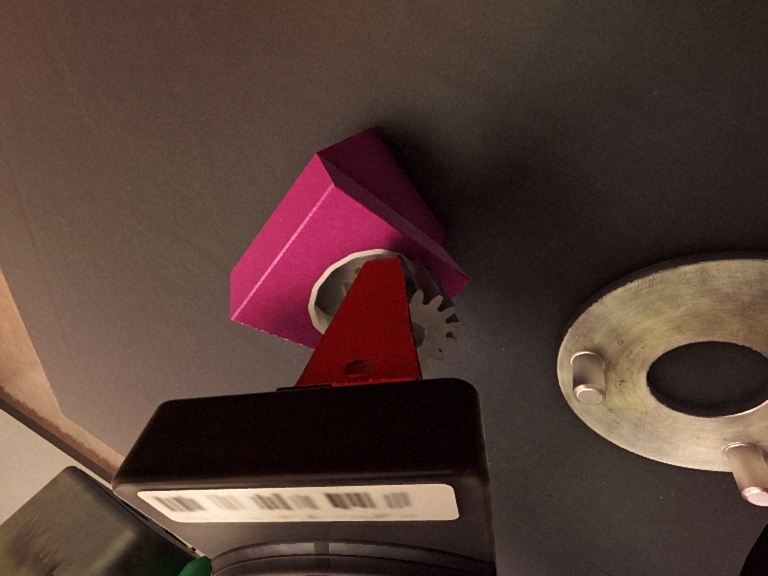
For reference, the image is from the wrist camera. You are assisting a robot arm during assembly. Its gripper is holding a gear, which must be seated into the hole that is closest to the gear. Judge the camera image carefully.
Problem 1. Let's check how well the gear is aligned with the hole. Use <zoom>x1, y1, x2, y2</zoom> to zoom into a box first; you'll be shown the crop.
<zoom>310, 210, 530, 430</zoom>
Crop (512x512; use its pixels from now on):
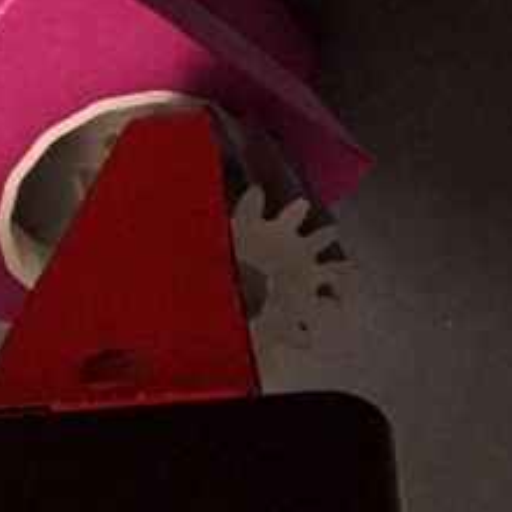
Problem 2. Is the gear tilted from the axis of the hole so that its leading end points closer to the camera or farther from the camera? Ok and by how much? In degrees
4.1° farther
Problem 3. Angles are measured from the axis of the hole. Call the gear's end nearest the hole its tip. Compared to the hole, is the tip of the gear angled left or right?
Right.
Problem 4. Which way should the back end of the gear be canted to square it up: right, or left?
It should be canted right.
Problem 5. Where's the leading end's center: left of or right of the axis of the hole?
Right
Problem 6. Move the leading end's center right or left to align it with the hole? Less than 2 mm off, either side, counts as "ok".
Left
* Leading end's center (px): (181, 207)
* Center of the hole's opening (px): (135, 211)
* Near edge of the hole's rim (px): (86, 119)
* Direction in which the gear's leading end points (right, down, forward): [-0.25, -0.54, 0.80]
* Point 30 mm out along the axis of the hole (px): (188, 327)
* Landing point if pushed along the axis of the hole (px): (173, 192)
